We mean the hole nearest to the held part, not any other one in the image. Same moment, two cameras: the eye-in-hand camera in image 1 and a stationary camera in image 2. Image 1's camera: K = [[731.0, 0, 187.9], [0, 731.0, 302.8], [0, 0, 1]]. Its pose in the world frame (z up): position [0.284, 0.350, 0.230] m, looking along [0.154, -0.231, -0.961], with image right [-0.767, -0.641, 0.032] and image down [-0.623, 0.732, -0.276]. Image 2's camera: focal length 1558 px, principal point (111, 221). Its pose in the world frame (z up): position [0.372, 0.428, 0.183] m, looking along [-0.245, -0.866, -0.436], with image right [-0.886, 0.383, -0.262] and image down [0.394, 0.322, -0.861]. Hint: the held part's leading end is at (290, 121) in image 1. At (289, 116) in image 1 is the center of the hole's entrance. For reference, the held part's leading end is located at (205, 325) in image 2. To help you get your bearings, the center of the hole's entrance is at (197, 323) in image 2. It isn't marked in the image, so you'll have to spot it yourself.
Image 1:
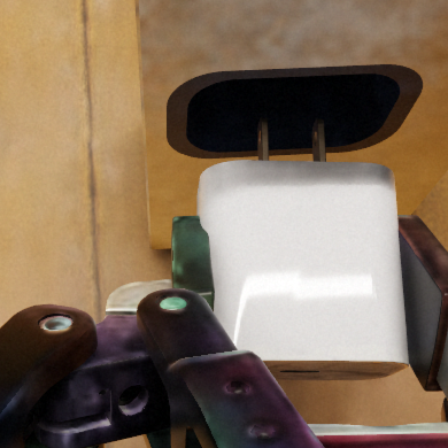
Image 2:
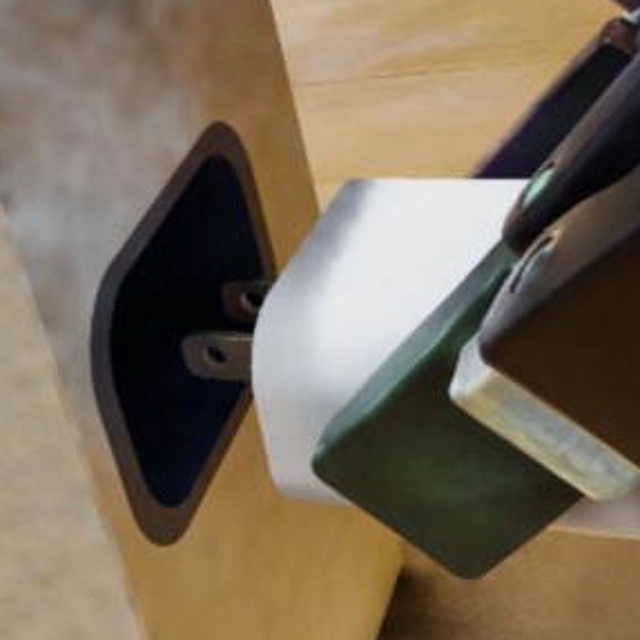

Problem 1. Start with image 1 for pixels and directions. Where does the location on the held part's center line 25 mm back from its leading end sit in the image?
(294, 224)

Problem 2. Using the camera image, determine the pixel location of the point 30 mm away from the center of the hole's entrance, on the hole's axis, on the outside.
(304, 239)

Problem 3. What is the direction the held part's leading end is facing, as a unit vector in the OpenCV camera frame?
[0.00, -0.97, 0.24]

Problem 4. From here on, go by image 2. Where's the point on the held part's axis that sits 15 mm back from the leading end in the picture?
(316, 331)

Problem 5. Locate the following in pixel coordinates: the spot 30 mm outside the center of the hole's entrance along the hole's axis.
(429, 320)

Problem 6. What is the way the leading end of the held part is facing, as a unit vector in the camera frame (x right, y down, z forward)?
[-0.87, -0.02, 0.49]

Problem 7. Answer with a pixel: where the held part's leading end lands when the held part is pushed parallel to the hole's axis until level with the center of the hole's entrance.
(198, 325)

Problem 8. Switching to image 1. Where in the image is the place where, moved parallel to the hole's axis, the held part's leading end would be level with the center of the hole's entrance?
(289, 117)

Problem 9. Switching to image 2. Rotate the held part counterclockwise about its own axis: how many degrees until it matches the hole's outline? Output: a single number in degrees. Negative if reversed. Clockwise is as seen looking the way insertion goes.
1.1

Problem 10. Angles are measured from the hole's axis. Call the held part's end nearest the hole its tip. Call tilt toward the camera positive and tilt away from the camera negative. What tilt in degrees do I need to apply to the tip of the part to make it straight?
+2.1°

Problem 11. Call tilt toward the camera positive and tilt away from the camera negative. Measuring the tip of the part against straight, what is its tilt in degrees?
-2.1°

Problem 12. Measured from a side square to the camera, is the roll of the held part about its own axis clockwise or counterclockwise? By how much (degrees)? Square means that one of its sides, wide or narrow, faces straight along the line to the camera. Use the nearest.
34.3 deg counterclockwise

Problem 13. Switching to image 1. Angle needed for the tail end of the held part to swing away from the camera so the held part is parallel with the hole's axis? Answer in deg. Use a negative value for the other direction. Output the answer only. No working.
-1.0
